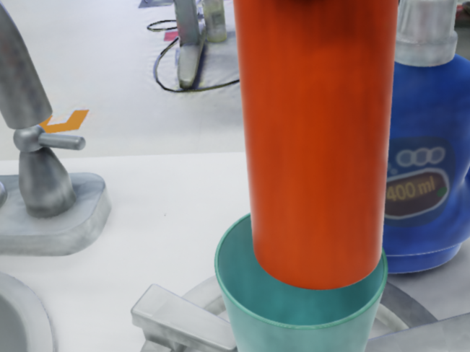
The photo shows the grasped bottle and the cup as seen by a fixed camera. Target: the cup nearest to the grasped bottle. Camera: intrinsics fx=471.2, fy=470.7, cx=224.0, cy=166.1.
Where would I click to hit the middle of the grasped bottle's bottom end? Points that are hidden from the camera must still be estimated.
(315, 247)
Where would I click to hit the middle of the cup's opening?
(298, 256)
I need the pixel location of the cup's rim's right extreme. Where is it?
(383, 259)
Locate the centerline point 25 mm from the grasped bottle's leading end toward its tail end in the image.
(315, 170)
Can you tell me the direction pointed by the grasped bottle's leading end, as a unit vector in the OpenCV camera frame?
[0.10, 0.87, 0.49]
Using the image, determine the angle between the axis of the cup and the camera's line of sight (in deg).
44
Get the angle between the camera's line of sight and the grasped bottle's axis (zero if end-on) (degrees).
51
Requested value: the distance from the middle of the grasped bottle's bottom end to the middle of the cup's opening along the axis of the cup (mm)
3.5
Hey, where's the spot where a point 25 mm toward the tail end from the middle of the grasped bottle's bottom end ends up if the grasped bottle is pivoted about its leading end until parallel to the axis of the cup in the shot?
(317, 176)
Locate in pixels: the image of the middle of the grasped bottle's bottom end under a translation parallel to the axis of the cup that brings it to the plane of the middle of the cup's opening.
(315, 256)
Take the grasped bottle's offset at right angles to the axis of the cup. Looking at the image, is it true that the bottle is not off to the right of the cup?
No
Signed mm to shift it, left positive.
4.8 mm
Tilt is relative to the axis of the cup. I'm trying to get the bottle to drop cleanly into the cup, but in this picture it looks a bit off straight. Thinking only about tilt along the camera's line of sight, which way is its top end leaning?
Away from the camera
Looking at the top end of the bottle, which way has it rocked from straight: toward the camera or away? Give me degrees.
Away from the camera, 6°
